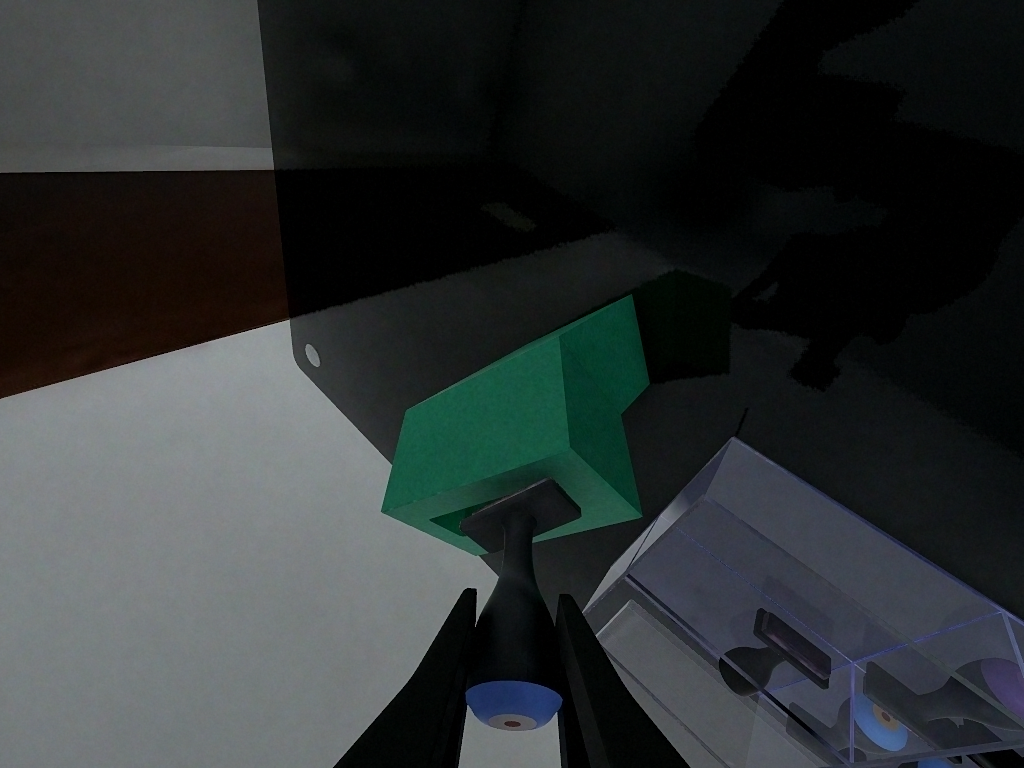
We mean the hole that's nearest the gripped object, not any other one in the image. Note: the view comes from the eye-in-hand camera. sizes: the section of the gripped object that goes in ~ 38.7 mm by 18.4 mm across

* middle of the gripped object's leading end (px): (519, 502)
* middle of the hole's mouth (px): (485, 517)
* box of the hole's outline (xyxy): [427, 493, 544, 537]
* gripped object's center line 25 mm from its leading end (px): (517, 570)
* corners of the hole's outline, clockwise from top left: (427, 519), (512, 493), (544, 515), (462, 537)
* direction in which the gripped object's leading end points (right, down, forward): [0.04, -0.56, 0.83]
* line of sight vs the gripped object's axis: 51°
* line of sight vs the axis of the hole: 67°
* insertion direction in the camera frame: [0.02, -0.74, 0.67]
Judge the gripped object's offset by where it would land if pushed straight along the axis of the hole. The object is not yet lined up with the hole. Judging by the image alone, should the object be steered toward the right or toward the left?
Toward the left
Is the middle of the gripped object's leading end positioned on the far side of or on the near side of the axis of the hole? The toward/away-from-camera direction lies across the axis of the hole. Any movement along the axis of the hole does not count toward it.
near side
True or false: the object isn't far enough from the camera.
True
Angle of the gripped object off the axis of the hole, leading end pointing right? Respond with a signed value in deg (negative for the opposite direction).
2
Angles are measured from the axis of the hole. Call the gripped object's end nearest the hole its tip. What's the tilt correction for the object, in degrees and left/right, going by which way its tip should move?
2° left
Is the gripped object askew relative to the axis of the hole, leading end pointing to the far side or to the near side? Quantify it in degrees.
14° to the far side
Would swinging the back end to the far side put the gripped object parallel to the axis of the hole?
yes
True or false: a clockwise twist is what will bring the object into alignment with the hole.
True
